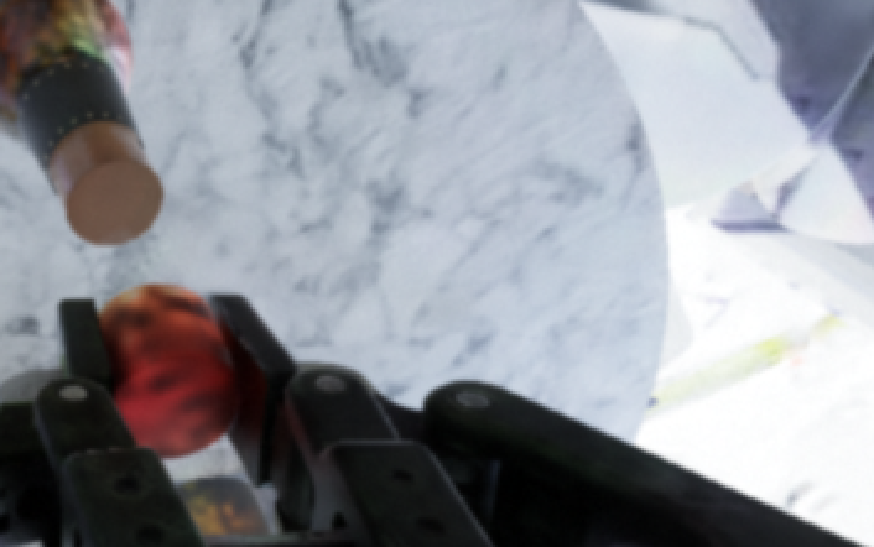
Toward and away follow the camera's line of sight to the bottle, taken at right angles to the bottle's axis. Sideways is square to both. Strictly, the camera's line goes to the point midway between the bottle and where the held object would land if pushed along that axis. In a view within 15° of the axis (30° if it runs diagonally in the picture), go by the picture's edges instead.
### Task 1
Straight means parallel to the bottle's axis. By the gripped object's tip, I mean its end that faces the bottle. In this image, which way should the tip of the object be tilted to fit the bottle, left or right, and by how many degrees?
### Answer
Left, 4 degrees
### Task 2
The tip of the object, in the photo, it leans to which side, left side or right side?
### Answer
right
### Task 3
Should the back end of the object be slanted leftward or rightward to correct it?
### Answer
It should be slanted rightward.
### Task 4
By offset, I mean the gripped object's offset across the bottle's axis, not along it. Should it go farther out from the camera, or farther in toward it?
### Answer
Farther in toward the camera, 14.4 mm.
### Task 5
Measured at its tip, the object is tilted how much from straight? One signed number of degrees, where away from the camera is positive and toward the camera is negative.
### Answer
+5°
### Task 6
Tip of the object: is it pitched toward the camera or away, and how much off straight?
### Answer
Away, 5°
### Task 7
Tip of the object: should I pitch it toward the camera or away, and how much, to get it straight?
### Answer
Toward, 5°
